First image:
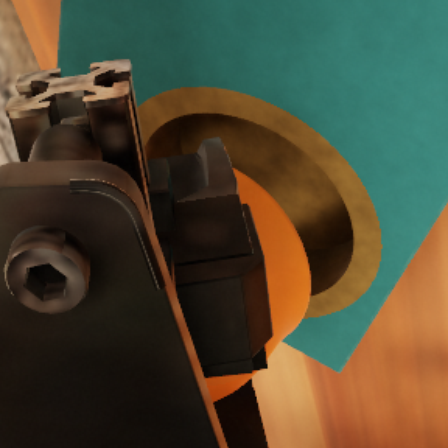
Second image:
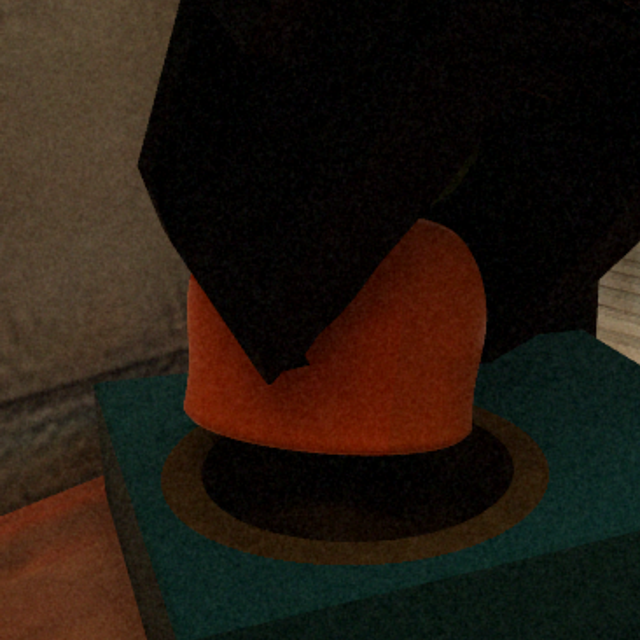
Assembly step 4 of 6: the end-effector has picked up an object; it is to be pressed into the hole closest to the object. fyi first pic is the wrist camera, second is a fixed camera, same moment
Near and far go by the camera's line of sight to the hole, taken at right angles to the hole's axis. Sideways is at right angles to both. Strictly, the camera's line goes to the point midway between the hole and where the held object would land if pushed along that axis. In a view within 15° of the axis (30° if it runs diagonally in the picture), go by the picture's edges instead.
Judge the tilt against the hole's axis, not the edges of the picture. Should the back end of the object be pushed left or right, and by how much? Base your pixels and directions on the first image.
Right, 11°
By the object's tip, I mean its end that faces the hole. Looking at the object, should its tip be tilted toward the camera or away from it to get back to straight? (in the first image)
toward
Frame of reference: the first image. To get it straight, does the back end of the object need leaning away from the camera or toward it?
Away from the camera
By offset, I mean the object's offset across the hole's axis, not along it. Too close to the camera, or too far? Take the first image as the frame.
Too far.
